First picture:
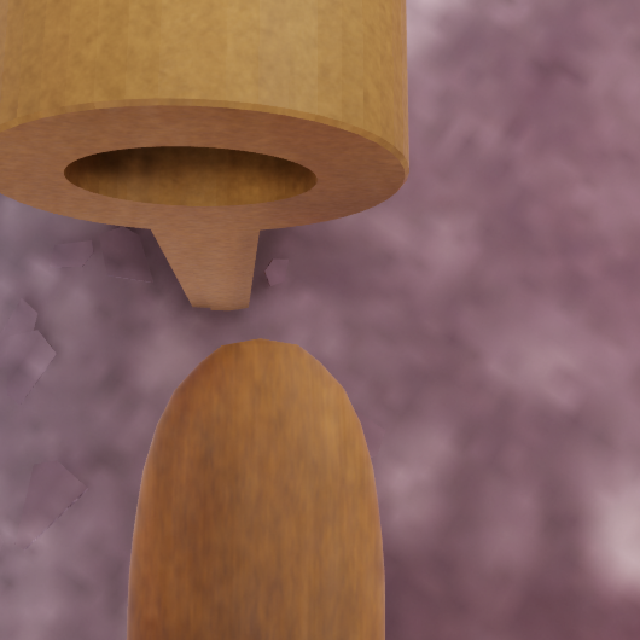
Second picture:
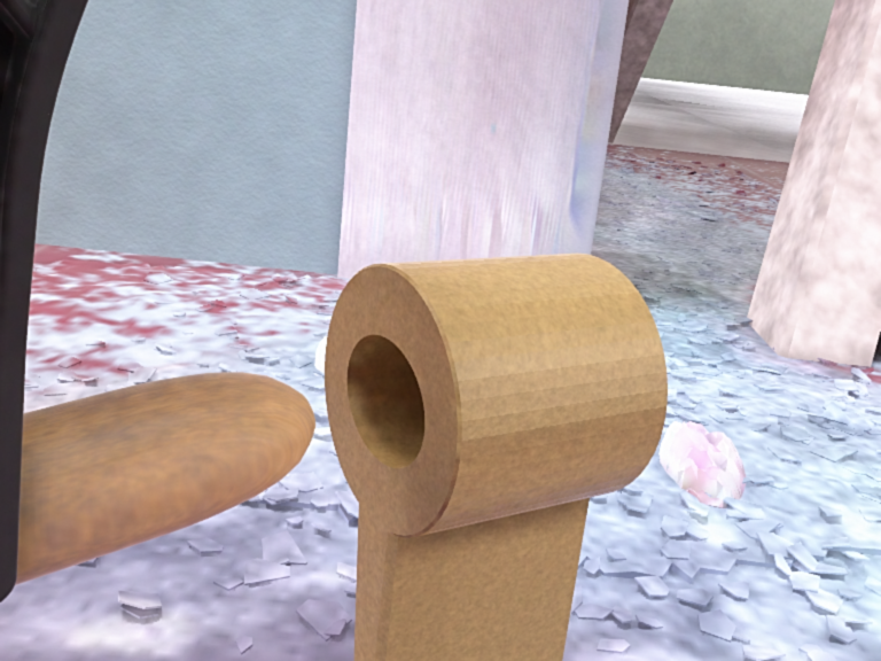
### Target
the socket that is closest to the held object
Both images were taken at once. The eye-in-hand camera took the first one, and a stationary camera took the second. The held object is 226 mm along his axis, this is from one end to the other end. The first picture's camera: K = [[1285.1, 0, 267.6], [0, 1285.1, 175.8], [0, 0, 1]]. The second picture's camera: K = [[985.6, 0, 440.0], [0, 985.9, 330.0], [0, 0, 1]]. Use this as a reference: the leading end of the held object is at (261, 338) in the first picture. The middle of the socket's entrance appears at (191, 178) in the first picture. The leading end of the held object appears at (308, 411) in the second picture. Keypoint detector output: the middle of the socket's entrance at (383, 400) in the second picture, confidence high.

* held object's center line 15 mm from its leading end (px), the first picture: (259, 469)
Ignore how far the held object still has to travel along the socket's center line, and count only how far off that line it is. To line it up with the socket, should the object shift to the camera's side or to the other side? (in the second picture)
the other side
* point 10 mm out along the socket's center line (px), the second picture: (337, 407)
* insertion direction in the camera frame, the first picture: [0.01, -0.96, 0.29]
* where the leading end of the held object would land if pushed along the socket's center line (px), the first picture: (263, 170)
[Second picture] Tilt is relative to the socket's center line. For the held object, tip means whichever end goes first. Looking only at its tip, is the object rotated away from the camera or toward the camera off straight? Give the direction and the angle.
Toward the camera, 3.4°
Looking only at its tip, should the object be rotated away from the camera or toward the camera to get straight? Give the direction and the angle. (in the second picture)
Away from the camera, 3.4°
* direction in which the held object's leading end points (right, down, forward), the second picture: [0.84, -0.23, 0.48]
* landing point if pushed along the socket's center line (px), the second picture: (407, 397)
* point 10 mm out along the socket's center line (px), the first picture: (188, 257)
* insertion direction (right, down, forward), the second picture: [0.84, -0.08, 0.53]
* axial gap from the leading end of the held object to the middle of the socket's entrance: 20.5 mm
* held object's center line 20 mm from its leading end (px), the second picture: (199, 443)
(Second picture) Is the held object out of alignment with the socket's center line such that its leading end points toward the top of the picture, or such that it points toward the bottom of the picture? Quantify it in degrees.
8.2 degrees up
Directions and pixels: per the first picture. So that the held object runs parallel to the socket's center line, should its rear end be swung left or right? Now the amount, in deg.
0.5 degrees left
